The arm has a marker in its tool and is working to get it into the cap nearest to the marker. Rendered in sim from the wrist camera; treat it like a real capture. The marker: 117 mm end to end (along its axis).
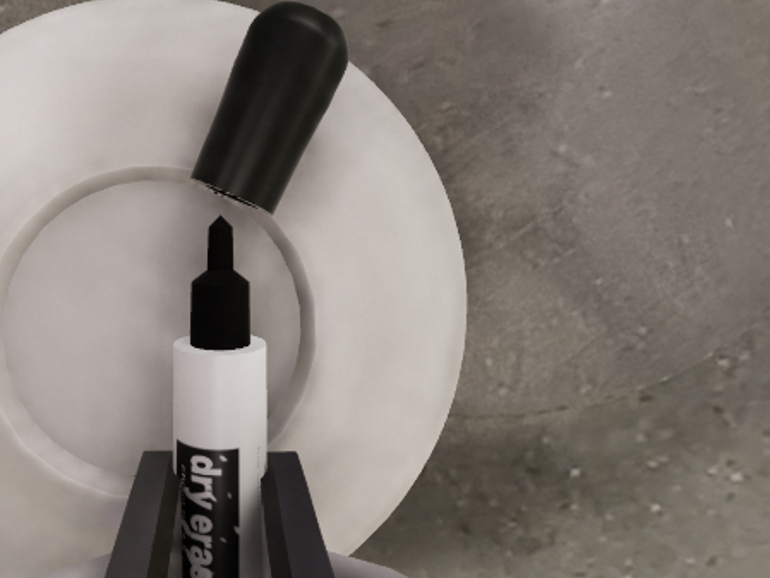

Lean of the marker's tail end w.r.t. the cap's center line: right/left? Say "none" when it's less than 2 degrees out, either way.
Right

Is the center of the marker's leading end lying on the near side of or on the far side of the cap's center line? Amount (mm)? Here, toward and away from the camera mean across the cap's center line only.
Unclear from this view: probably between 15 mm to the near side and 10 mm to the far side. A closer look or another angle would help.

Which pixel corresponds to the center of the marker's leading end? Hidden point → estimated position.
(220, 214)

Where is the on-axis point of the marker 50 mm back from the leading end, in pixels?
(219, 519)

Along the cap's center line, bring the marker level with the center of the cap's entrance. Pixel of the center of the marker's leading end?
(230, 193)

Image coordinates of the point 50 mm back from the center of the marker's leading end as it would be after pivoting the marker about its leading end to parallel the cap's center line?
(93, 498)
